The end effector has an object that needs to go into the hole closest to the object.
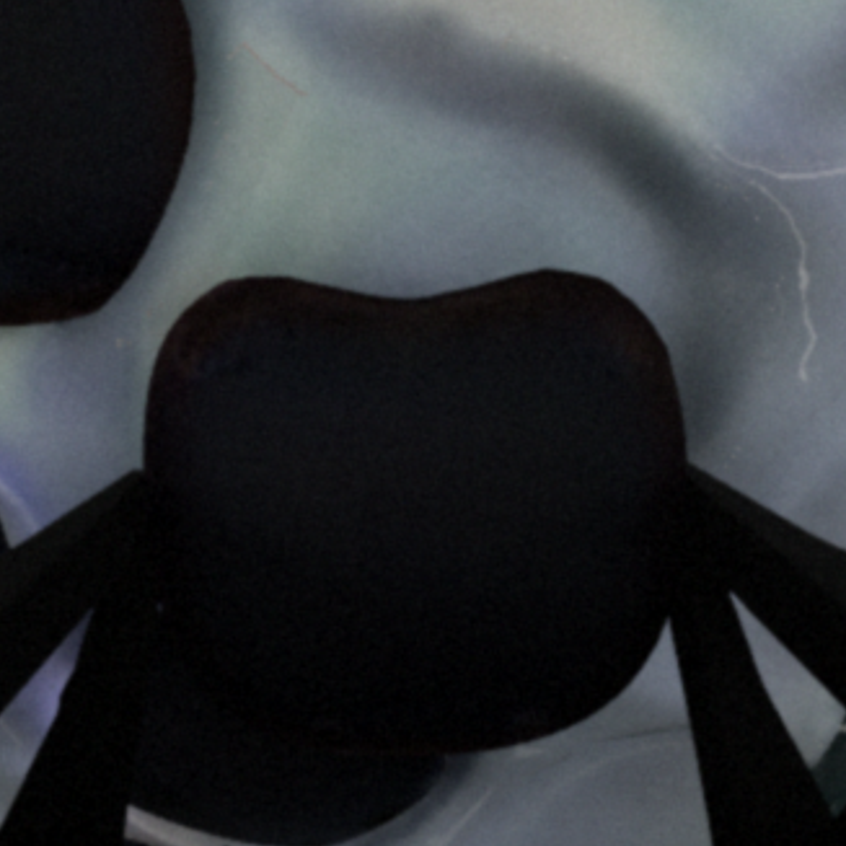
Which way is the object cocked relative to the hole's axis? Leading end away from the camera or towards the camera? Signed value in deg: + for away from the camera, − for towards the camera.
9

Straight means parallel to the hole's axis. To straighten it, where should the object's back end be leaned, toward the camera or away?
It should be leaned away from the camera.

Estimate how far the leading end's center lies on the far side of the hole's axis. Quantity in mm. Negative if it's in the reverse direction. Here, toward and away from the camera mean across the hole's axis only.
9

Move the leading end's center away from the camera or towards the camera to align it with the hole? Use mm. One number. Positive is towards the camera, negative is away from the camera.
9

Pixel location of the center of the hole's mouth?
[509, 392]

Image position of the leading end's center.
[410, 525]

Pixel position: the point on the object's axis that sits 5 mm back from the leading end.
[410, 539]

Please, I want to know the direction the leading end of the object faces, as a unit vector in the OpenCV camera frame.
[0.02, -0.14, 0.99]

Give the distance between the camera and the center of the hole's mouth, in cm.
13.0 cm

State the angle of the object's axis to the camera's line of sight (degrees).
23

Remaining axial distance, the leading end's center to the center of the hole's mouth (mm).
21 mm

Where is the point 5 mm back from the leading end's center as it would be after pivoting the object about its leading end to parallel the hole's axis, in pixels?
[410, 544]

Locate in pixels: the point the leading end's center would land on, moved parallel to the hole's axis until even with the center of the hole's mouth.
[410, 457]
